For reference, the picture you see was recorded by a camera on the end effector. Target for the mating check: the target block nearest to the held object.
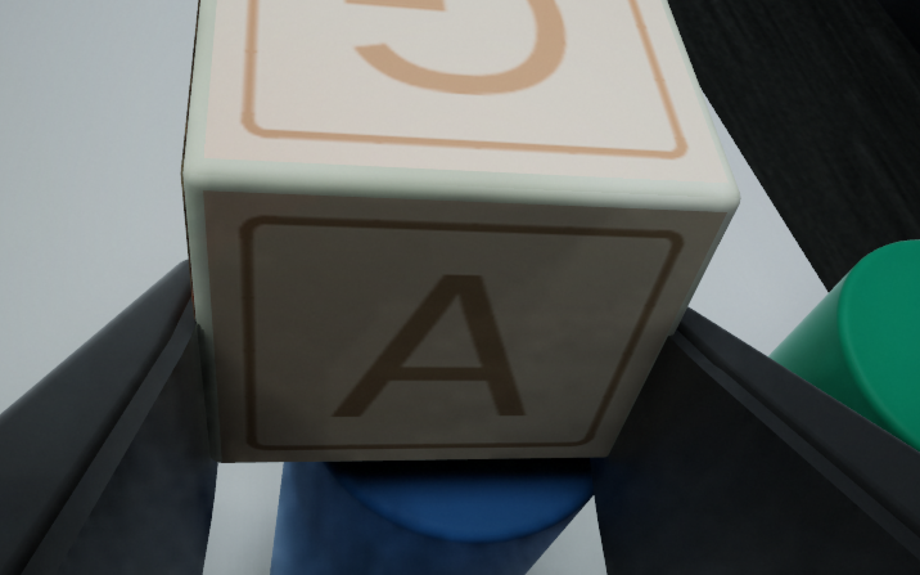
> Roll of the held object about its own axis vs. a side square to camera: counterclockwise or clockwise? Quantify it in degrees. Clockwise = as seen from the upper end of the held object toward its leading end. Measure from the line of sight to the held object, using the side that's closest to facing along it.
counterclockwise, 13°
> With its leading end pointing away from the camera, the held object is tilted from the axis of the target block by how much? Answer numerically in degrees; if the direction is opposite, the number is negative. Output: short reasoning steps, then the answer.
Leading end at (406, 314)
20 mm back along its center line: (444, 131)
If it were straight, that would be at (452, 161)
The difference has a component of 26.5 px away from the camera
At about 11.73 px/mm, that's 26.5 / 11.73 = 2.3 mm
Its upper end leans asin(2.3 / 20) = 7° that way, so its leading end points toward the camera
So: -7
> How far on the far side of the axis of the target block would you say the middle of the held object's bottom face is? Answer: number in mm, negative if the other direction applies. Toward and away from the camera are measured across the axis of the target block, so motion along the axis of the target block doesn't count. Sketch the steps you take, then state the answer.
Leading end at (406, 314), target block at (469, 371)
Gap along the axis ≈ 3.6 mm
Pushed straight on, it lands at (400, 335)
Its miss has a component of 10.1 px away from the camera
Scale that way ≈ 10.5 px/mm
Offset = 10.1 / 10.5 = 1.0 mm
So: 1.0
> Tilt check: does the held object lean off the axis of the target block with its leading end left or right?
right
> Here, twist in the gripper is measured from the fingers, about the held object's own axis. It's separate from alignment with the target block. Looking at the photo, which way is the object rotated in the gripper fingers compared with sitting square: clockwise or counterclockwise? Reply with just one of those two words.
counterclockwise
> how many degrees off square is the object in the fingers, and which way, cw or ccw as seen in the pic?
3° ccw
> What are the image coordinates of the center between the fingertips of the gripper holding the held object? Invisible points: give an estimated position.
(403, 305)
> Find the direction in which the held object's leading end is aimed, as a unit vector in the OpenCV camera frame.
[-0.18, 0.64, 0.75]
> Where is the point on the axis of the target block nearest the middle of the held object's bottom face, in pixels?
(478, 351)
